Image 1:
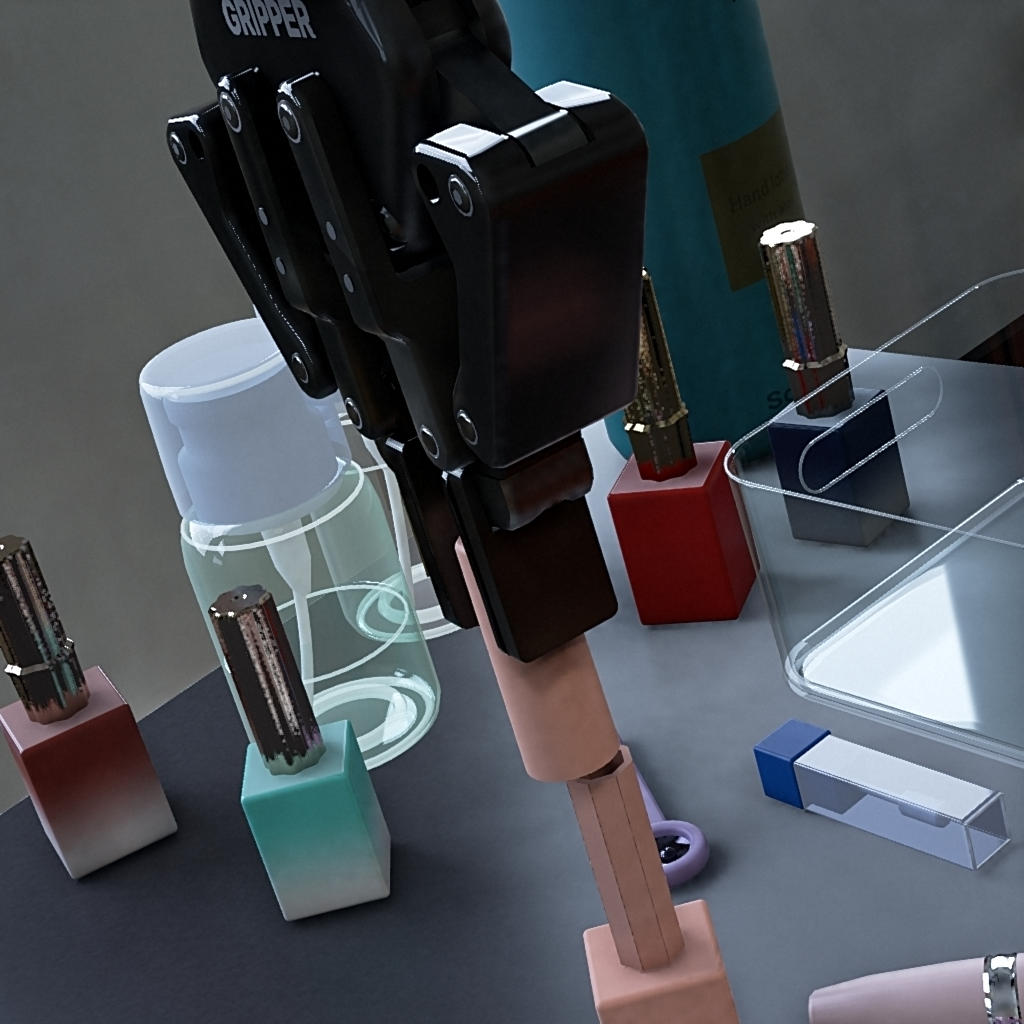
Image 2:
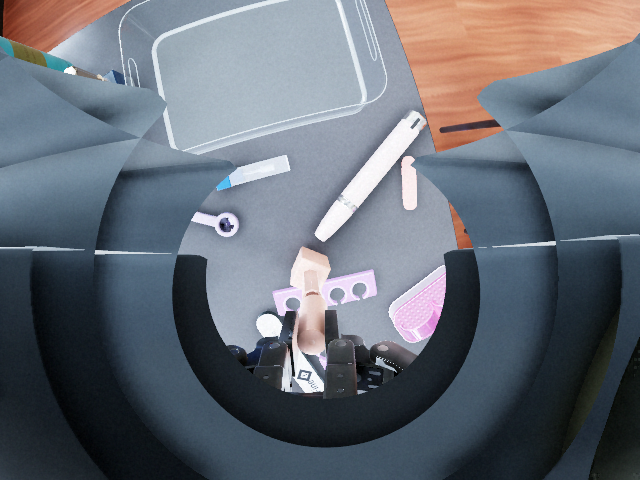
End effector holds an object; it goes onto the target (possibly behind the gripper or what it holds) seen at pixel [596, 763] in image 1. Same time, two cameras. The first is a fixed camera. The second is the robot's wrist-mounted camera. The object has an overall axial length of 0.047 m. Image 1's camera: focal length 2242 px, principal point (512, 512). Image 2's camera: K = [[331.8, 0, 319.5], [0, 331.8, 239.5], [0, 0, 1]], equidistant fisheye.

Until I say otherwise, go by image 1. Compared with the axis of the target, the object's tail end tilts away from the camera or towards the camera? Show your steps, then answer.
If it were straight, the object would be seen about 59° from end-on
It's seen about 62° from end-on
Its tail end leans 62 - 59 = 3° away from the camera, so its leading end points towards the camera
Answer: away
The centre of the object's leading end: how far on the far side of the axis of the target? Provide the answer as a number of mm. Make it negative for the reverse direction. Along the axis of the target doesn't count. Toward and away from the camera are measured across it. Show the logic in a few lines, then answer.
Image 1: leading end at (572, 755), target at (596, 763)
Image 2: leading end at (313, 306), target at (312, 298)
Let g be the gap along the axis, d the offset away from image 1's camera, and s the offset to the right in image 1
s ≈ -3.8 mm
In image 1 it looks 2.6 mm out along the axis: 0.85 g + 0.52 d = 2.6
In image 2 it looks 0.4 mm across the axis (right is positive): -0.91 d + 0.42 s = 0.4
Solving: g = 4.4 mm, d = -2.2 mm
Answer: -2.2
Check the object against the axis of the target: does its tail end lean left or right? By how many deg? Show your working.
Leading end at (572, 755)
10 mm back along its center line: (557, 708)
If it were straight, that would be at (559, 709)
The difference has a component of 1.2 px left
At about 5.5 px/mm, that's 1.2 / 5.5 = 0.2 mm
Its tail end leans asin(0.2 / 10) = 1° that way, so its leading end points right
Answer: left, 1°
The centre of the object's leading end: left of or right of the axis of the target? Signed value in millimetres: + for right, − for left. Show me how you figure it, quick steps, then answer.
Leading end at (572, 755), target at (596, 763)
Gap along the axis ≈ 4.5 mm
Pushed straight on, it lands at (578, 775)
Its miss has a component of 20.7 px left
Scale that way ≈ 5.41 px/mm
Offset = 20.7 / 5.41 = 3.8 mm
Answer: -3.8
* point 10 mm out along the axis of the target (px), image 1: (583, 718)
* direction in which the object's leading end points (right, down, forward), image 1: [0.28, 0.89, 0.37]
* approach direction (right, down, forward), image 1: [0.26, 0.87, 0.42]
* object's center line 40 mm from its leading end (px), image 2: (312, 336)
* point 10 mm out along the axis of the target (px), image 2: (312, 304)
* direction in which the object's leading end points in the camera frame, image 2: [0.01, -0.22, 0.97]
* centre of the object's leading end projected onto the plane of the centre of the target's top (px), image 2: (313, 304)
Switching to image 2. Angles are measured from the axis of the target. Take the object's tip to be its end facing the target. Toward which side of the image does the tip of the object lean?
Right
